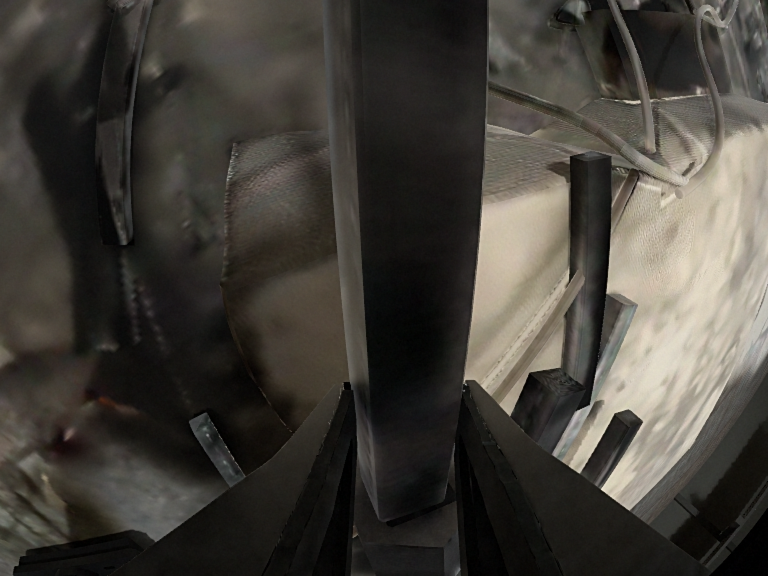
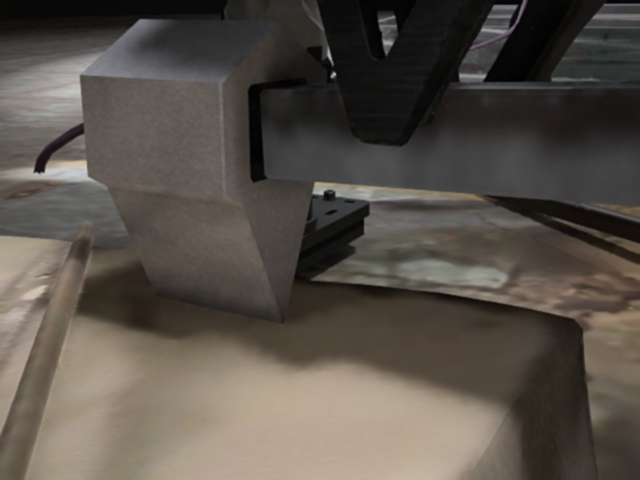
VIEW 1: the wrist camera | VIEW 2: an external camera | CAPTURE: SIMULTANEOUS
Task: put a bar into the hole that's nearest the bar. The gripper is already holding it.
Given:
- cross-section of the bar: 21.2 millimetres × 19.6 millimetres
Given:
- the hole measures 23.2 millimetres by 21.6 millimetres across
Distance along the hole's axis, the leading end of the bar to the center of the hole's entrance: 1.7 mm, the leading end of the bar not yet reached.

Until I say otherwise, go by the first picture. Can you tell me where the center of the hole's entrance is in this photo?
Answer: (410, 488)
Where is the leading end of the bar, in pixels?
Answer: (401, 487)
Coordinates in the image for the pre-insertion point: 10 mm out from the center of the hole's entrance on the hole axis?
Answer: (408, 471)
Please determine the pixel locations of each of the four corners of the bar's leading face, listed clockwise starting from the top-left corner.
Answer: (359, 473), (420, 454), (446, 500), (380, 523)
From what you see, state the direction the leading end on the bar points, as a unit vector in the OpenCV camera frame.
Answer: [0.02, 0.86, 0.50]
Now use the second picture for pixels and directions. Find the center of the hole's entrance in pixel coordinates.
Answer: (279, 128)
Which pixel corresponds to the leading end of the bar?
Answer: (292, 129)
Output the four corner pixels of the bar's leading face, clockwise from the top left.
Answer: (259, 90), (318, 83), (322, 165), (264, 178)
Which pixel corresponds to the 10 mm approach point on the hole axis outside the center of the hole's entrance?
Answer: (316, 131)
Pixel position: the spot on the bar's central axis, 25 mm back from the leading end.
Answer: (383, 132)
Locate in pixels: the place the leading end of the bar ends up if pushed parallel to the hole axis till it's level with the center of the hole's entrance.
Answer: (286, 129)
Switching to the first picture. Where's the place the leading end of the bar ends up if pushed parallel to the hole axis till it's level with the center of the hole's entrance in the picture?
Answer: (402, 490)
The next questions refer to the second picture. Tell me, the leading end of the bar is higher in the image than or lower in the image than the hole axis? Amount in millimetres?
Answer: 0 mm
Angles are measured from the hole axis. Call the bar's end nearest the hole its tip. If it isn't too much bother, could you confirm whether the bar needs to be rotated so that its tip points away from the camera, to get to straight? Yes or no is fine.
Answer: No
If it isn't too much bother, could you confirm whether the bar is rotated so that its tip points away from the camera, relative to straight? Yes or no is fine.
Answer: Yes
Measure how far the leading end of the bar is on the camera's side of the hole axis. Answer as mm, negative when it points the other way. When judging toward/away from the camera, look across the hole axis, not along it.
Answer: -3
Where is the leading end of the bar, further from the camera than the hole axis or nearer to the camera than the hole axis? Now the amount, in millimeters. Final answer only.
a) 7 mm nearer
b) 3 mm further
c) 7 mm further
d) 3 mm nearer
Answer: b
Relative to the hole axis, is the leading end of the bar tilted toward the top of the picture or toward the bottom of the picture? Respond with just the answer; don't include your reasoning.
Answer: down
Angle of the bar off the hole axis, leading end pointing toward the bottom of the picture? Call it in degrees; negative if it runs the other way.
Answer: 2
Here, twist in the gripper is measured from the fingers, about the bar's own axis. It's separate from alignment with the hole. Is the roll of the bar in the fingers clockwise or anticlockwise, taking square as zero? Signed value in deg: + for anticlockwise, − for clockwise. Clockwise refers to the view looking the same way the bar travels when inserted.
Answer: 21
